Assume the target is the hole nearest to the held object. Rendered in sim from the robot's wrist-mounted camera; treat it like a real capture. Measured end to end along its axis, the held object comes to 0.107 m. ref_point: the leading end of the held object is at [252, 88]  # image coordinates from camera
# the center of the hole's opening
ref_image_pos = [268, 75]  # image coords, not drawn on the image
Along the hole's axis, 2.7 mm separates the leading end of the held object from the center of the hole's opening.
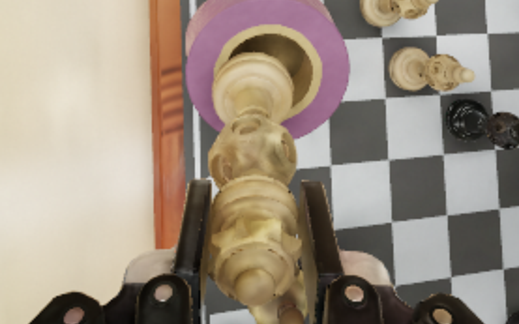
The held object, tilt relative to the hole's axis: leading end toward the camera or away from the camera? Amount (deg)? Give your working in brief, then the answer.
If it were straight, the held object would be seen about 29° from end-on
It's seen about 28° from end-on
Its rear end leans 29 - 28 = 1° toward the camera, so its leading end points away from the camera
=> away, 1°

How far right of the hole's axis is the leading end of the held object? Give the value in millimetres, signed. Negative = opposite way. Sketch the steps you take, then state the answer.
Leading end at [252, 88], hole at [268, 75]
Gap along the axis ≈ 2.7 mm
Pushed straight in, it lands at [252, 86]
Its miss has a component of 17.3 px left
Scale that way ≈ 2.18 px/mm
Offset = 17.3 / 2.18 = 7.9 mm
=> -7.9

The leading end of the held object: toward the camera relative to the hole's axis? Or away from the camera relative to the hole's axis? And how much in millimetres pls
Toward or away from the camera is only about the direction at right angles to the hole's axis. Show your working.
Leading end at [252, 88], hole at [268, 75]
Gap along the axis ≈ 2.7 mm
Pushed straight in, it lands at [252, 86]
Its miss has a component of 8.1 px away from the camera
Scale that way ≈ 1.94 px/mm
Offset = 8.1 / 1.94 = 4.2 mm
=> away, 4.2 mm

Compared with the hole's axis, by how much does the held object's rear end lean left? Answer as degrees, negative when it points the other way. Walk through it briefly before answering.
Leading end at [252, 88]
50 mm back along its center line: [257, 155]
If it were straight, that would be at [259, 157]
The difference has a component of 2.3 px left
At about 2.78 px/mm, that's 2.3 / 2.78 = 0.8 mm
Its rear end leans asin(0.8 / 50) = 1° that way, so its leading end points right
=> +1
